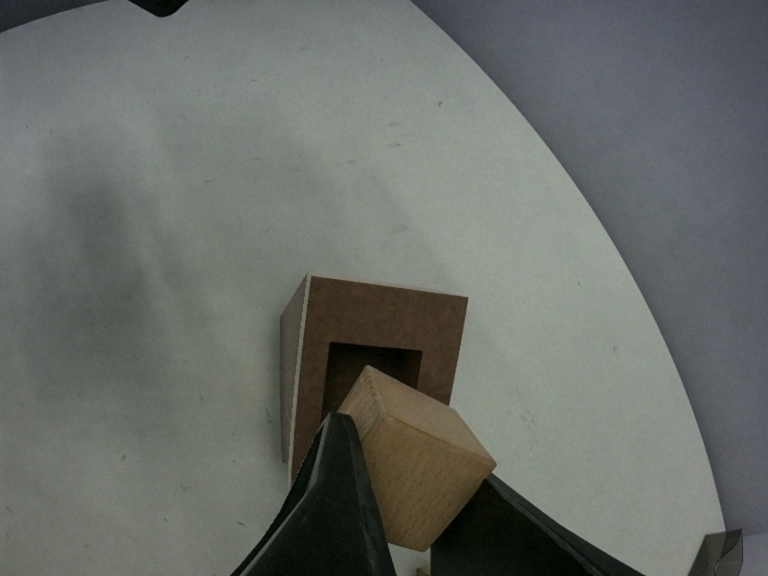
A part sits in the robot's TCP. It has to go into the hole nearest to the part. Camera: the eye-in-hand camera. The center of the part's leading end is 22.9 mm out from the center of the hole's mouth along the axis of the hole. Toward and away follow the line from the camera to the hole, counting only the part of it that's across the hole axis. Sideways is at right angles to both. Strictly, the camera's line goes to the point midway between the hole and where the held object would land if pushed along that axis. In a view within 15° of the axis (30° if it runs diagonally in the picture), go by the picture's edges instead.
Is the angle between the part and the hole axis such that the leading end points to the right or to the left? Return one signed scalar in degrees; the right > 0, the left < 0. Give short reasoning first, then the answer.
Leading end at (385,430)
30 mm back along its center line: (406,494)
If it were straight, that would be at (418,489)
The difference has a component of 13.5 px to the left
At about 4.66 px/mm, that's 13.5 / 4.66 = 2.9 mm
Its tail end leans asin(2.9 / 30) = 6° that way, so its leading end points to the right
=> 6

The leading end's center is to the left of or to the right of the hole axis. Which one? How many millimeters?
2.2 mm left

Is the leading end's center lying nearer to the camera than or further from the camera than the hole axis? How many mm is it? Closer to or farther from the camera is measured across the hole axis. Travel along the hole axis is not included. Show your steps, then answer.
Leading end at (385,430), hole at (371,391)
Gap along the axis ≈ 22.9 mm
Pushed straight in, it lands at (369,401)
Its miss has a component of 7.8 px further from the camera
Scale that way ≈ 2.66 px/mm
Offset = 7.8 / 2.66 = 2.9 mm
=> 2.9 mm further

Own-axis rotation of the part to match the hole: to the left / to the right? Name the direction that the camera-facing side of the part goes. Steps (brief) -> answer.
Across its leading end, its midline runs from (358,468) to (413,388)
Matched to the hole, that would run from (377,472) to (394,382)
So it's rolled about 23° to the right
=> left

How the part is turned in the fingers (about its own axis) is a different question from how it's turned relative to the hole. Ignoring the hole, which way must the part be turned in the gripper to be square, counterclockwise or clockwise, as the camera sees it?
It must be turned counterclockwise in the gripper.

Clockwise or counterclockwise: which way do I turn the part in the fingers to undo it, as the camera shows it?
counterclockwise

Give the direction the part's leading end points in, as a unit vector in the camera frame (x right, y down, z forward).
[-0.15, -0.12, 0.98]

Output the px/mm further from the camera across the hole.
2.7
